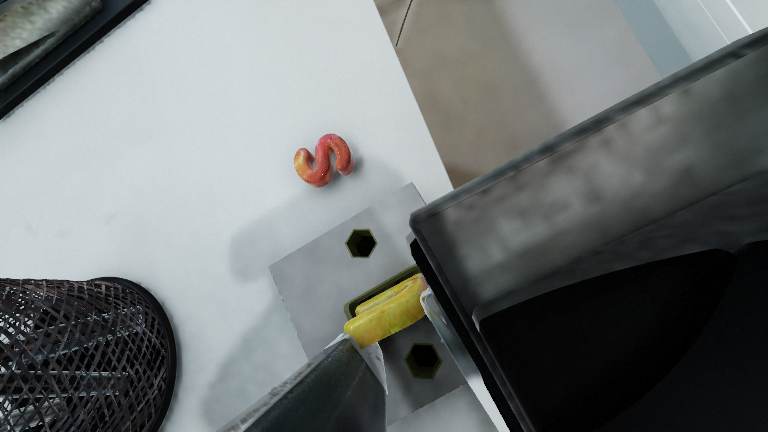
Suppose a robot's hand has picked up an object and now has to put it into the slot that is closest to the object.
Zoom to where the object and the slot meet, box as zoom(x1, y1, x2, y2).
zoom(310, 190, 480, 360)
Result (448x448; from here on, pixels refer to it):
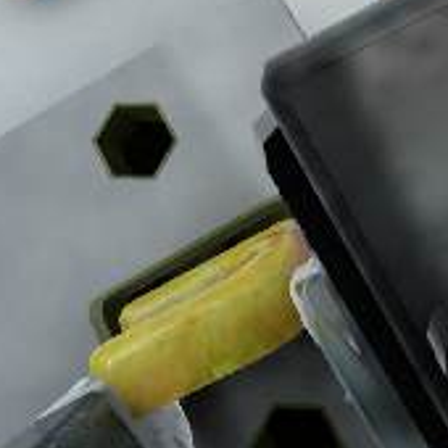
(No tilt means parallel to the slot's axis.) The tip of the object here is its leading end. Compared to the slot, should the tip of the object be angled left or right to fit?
Right.
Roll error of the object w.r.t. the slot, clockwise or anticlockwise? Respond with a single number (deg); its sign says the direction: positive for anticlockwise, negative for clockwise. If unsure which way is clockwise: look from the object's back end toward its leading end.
-1
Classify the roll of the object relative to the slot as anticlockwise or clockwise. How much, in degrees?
clockwise, 1°
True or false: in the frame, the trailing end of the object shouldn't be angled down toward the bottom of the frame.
True
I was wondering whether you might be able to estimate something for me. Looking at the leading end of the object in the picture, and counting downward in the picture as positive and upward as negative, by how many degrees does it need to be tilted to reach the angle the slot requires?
+13°
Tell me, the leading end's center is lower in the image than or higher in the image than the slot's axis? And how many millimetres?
0 mm
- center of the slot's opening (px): (211,286)
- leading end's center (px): (223,284)
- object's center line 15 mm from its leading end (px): (207,323)
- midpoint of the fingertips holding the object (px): (246,343)
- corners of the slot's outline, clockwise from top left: (95,303), (288,193), (332,269), (133,381)
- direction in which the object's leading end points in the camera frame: [0.13, -0.01, 0.99]
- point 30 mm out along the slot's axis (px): (155,299)
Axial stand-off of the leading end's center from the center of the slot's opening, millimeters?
Can't tell exactly from nearly end-on: about 0 to 7 mm. A side view would help.
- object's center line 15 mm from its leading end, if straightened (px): (200,290)
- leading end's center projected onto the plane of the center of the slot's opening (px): (224,284)
